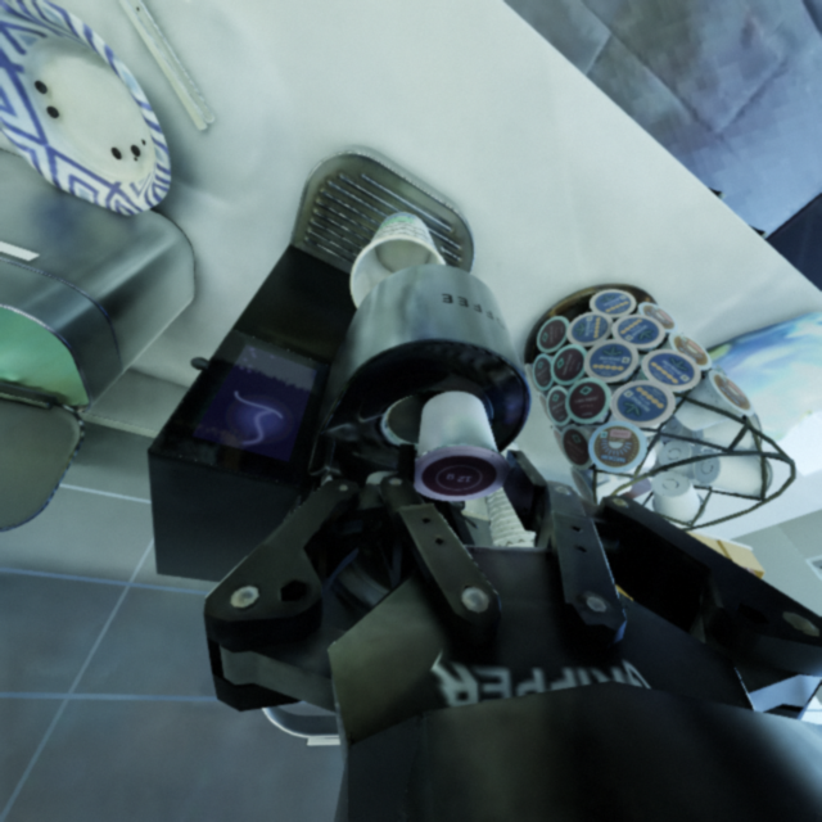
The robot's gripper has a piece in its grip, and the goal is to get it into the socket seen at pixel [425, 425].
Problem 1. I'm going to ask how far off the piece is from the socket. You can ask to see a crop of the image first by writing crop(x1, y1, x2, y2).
crop(330, 340, 560, 570)
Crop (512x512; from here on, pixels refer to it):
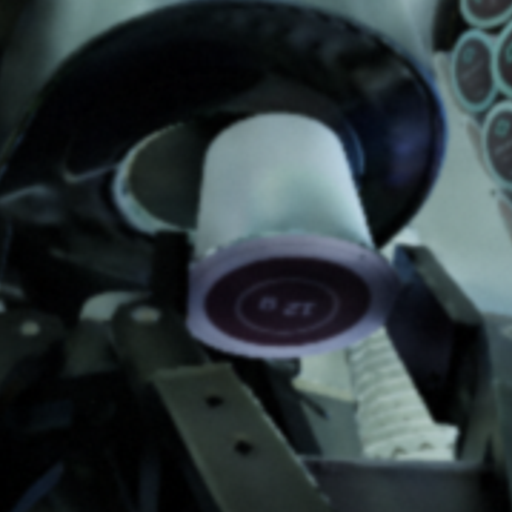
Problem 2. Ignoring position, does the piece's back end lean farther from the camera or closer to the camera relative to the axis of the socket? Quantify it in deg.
0°
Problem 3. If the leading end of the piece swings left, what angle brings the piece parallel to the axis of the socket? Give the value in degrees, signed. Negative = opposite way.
1
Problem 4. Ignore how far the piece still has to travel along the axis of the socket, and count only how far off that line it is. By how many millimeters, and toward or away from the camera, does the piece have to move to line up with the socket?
13.6 mm away from the camera.
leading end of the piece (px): (273, 162)
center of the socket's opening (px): (212, 189)
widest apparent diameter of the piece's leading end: 139 px
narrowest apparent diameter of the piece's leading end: 94 px
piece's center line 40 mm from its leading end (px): (285, 289)
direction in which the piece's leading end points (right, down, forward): [0.02, -0.72, 0.69]
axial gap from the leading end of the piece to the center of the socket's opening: 3.8 mm
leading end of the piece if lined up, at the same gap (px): (212, 199)
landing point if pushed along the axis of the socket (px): (272, 151)
